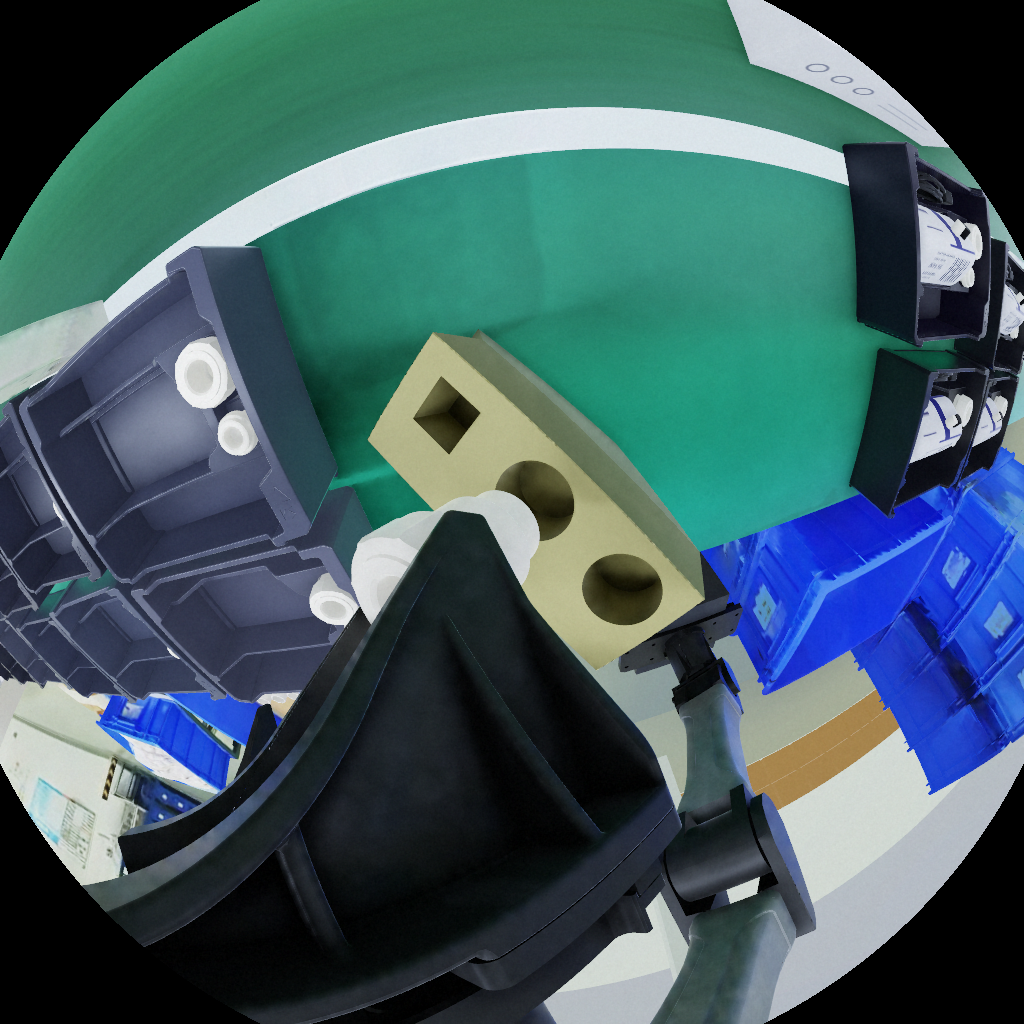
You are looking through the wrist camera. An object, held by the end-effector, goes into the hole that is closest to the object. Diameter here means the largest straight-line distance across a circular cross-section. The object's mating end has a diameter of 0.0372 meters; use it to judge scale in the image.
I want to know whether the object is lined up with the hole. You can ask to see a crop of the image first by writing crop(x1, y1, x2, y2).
crop(380, 400, 590, 610)
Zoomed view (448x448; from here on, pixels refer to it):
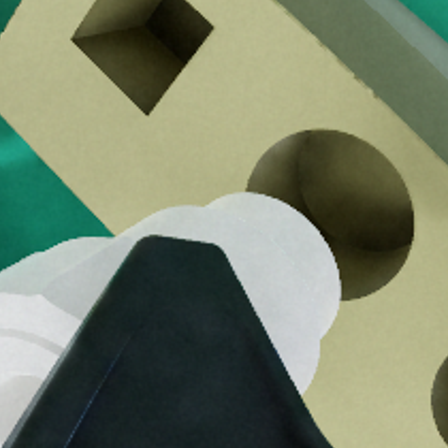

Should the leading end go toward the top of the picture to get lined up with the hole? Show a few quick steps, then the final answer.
Leading end at [262, 273], hole at [326, 217]
Gap along the axis ≈ 38.6 mm
Pushed straight in, it lands at [333, 210]
Its miss has a component of 8.2 px toward the top of the picture
Scale that way ≈ 4.46 px/mm
Offset = 8.2 / 4.46 = 1.8 mm
So: no

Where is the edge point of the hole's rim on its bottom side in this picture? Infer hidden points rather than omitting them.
[324, 300]

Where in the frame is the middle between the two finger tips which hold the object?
[80, 336]

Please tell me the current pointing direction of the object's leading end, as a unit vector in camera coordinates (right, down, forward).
[0.45, -0.37, 0.81]

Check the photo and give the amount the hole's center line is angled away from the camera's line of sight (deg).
26 deg
